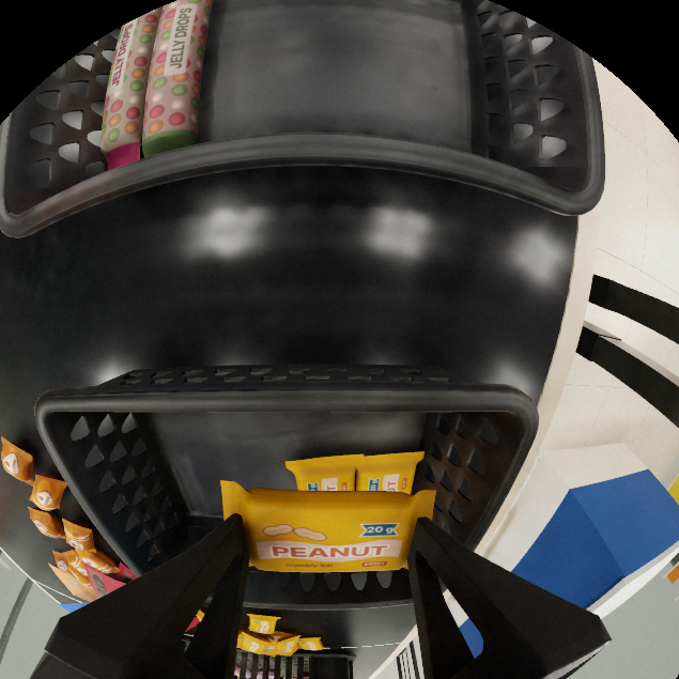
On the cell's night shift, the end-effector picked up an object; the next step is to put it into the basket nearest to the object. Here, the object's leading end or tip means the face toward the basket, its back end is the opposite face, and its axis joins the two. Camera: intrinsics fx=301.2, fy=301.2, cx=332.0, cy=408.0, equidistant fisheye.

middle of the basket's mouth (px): (270, 550)
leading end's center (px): (329, 523)
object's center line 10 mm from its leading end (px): (329, 542)
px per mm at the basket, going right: 2.3
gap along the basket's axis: 0.32 cm
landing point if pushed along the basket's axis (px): (329, 516)
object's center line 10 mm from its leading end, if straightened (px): (329, 545)
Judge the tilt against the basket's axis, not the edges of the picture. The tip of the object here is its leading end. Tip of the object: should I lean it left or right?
Left.
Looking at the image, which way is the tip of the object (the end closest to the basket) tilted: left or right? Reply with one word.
right
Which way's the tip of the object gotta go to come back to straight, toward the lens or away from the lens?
Toward
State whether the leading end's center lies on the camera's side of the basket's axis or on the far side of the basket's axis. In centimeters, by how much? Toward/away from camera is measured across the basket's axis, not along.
2.77 cm to the camera's side
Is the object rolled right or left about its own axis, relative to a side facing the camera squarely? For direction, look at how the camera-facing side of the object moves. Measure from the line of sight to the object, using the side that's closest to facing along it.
right
